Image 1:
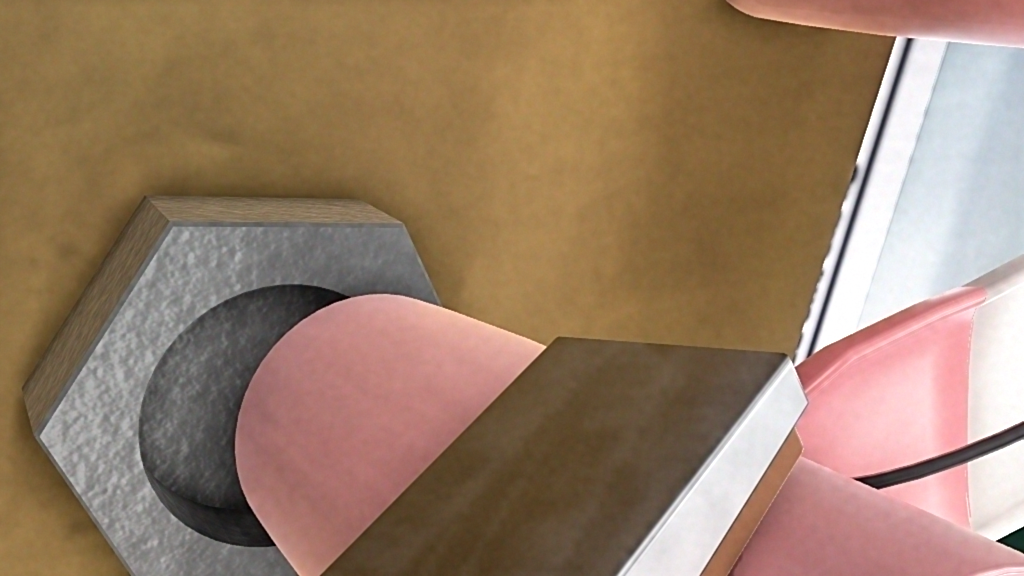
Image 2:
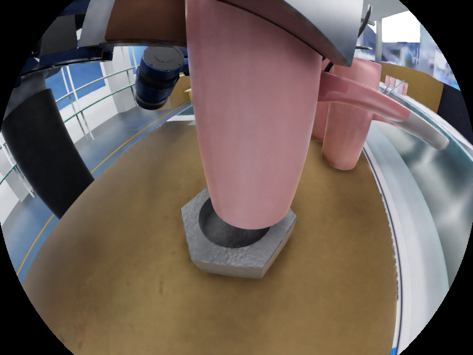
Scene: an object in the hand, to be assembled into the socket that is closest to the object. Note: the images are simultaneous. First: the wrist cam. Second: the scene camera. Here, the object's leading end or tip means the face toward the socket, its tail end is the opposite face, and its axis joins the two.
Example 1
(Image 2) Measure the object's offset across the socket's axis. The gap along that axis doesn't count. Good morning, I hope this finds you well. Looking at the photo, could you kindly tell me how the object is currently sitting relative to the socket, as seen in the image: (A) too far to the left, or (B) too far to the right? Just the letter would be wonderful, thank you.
B
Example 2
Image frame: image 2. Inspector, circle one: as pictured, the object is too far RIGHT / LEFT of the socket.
Right
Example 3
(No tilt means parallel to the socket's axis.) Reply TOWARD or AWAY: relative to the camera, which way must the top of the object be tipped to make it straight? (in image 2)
TOWARD
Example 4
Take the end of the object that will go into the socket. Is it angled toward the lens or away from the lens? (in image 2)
Toward the lens
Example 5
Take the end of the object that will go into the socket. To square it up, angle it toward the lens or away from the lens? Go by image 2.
Away from the lens
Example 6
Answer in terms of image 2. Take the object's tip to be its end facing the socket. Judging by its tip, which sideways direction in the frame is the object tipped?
Left
